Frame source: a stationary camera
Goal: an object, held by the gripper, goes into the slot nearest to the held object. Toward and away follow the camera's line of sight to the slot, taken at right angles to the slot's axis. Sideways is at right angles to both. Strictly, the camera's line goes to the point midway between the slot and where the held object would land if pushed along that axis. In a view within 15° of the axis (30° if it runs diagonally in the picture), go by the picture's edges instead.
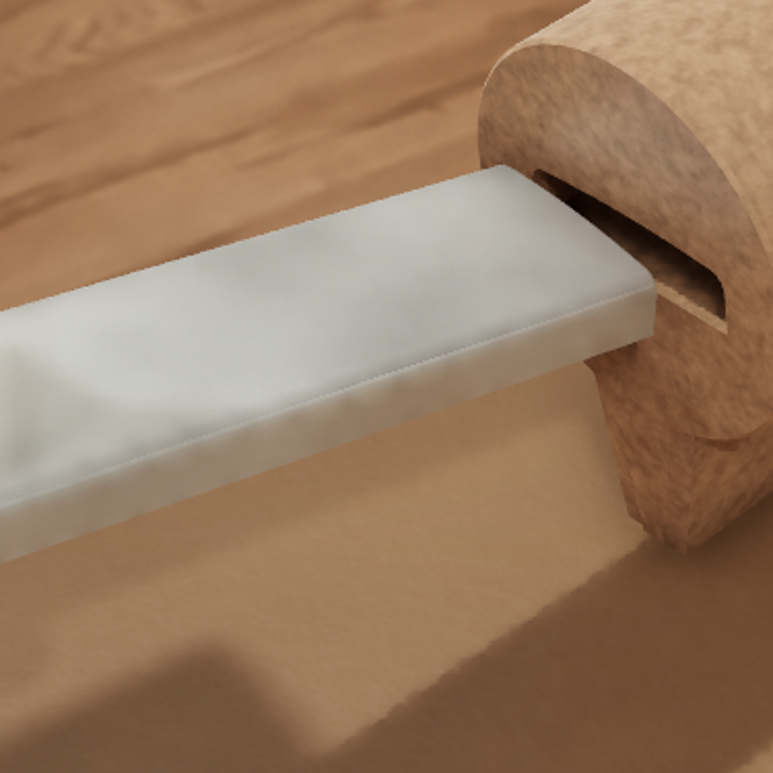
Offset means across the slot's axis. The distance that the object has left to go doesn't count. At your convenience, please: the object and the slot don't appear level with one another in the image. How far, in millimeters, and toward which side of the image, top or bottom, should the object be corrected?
Toward the bottom, 3.2 mm
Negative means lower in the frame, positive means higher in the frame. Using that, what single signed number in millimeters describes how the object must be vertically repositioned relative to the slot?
-3.2 mm
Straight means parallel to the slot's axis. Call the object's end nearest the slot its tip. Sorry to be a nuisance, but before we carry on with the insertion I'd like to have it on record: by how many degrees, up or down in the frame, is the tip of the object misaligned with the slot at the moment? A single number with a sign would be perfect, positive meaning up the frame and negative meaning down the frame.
-13°
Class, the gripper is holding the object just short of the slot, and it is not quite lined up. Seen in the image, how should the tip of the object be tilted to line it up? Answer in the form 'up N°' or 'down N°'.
up 13°
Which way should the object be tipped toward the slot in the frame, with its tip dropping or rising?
rising
